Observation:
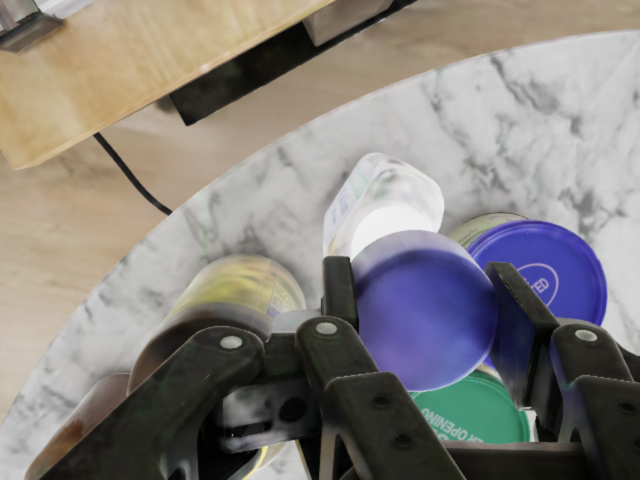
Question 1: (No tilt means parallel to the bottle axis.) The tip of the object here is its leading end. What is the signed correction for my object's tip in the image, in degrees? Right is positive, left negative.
2.5°

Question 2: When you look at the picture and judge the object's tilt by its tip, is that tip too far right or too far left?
The tip is too far left.

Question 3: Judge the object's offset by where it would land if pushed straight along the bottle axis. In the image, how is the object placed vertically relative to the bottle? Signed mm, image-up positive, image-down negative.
+7.1 mm

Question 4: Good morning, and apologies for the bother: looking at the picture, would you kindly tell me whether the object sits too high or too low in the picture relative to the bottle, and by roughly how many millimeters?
Too high, by 7.1 mm

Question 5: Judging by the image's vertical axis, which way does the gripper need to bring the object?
Down

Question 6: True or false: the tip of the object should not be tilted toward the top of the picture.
True

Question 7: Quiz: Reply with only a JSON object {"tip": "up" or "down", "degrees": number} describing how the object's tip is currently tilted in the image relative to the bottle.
{"tip": "up", "degrees": 6.3}

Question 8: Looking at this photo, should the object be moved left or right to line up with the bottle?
It should be moved right.

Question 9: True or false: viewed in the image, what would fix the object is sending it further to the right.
True
